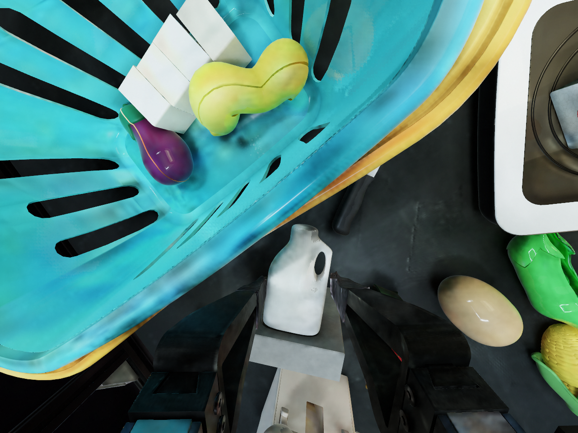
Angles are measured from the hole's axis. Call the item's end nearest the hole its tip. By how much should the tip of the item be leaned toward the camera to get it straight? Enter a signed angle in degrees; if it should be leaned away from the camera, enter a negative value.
-3°
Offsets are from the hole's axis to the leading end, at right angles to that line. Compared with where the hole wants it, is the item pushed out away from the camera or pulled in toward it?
Pulled in
